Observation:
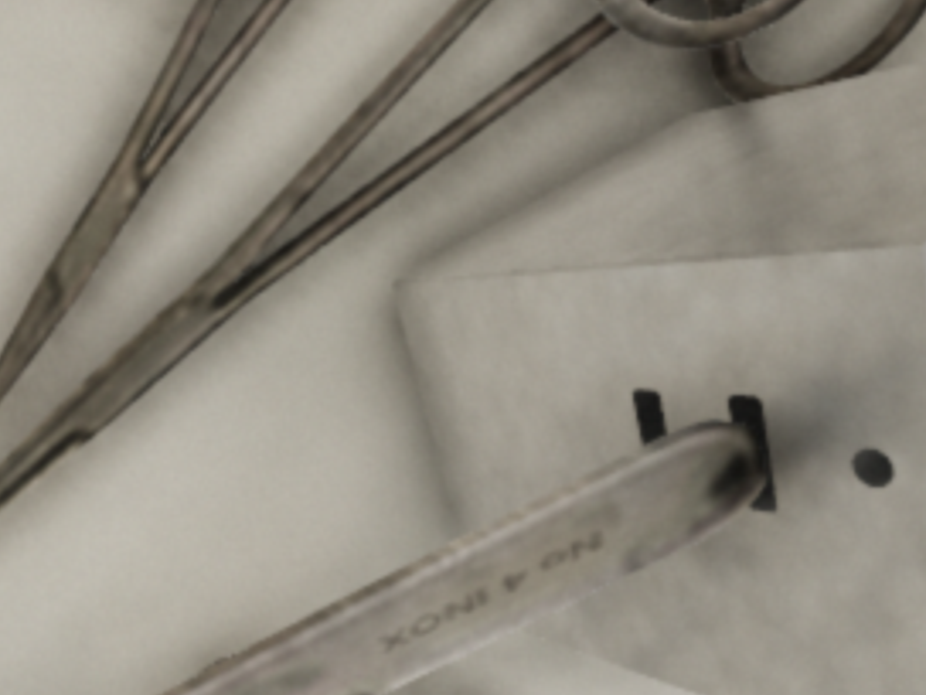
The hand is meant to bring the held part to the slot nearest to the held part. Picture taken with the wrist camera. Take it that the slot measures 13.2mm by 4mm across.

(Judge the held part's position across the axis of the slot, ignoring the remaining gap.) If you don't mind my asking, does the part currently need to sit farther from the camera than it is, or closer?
farther
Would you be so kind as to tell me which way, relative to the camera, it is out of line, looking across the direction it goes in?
Toward the camera
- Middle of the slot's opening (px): [752, 454]
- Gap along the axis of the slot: 1.2 mm
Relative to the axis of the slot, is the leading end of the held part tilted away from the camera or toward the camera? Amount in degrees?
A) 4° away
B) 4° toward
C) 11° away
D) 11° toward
B
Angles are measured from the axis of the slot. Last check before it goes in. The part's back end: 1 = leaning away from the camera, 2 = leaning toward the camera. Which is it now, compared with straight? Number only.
1
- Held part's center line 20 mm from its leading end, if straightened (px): [553, 551]
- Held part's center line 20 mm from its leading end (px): [547, 555]
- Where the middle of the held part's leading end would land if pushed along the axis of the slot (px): [767, 446]
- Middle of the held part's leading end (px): [755, 452]
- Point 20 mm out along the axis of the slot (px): [554, 552]
